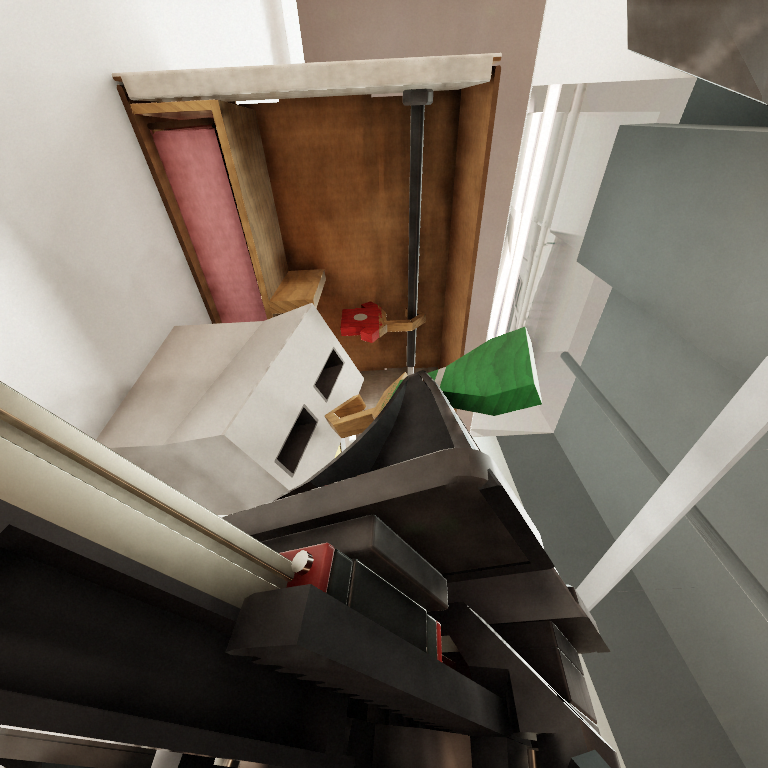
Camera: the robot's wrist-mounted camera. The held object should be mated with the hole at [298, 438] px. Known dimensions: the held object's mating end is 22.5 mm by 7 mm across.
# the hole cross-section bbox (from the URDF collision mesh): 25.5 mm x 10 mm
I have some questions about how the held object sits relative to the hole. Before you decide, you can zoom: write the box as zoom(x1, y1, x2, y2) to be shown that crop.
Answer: zoom(220, 250, 500, 530)
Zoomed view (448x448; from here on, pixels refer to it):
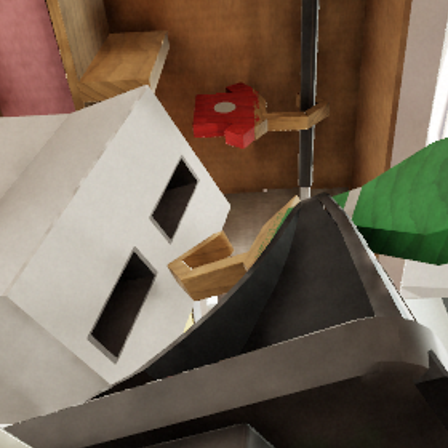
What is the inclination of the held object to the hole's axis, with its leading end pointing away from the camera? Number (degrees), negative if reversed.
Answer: 1
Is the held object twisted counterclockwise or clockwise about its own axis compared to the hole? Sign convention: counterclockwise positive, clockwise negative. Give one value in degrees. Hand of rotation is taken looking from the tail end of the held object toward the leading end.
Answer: -15
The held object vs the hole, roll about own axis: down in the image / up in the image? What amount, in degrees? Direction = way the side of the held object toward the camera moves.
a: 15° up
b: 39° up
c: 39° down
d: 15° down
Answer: a
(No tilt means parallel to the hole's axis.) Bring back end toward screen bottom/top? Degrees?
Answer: Toward screen bottom, 6°
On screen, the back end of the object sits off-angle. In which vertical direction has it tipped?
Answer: Up
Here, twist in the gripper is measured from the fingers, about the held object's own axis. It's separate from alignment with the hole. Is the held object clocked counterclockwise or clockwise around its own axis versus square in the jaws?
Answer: Clockwise
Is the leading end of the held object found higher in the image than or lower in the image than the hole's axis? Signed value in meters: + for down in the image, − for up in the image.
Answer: -0.0051
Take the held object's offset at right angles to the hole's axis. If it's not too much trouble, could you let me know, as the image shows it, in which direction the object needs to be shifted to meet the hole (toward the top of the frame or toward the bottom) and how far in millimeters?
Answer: Toward the bottom of the frame, 5.1 mm
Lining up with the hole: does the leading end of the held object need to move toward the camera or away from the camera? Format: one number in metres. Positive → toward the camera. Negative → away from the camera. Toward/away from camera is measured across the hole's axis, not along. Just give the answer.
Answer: 0.0160
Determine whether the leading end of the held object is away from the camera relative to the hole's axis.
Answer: Yes
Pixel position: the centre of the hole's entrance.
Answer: (125, 302)
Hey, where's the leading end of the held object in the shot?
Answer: (173, 275)
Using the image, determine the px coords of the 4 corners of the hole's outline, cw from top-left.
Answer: (133, 250), (155, 275), (117, 358), (90, 334)
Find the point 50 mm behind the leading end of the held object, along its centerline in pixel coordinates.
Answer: (339, 224)
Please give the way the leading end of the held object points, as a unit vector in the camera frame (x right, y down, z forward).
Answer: [-0.84, 0.29, 0.47]
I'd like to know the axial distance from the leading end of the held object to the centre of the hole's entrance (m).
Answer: 0.0031 m
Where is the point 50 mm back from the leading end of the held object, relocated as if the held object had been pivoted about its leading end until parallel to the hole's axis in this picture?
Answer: (345, 246)
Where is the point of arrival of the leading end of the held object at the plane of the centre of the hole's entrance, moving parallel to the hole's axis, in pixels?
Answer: (164, 276)
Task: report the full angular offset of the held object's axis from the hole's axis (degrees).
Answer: 6°
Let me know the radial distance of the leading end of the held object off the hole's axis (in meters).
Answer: 0.0168 m
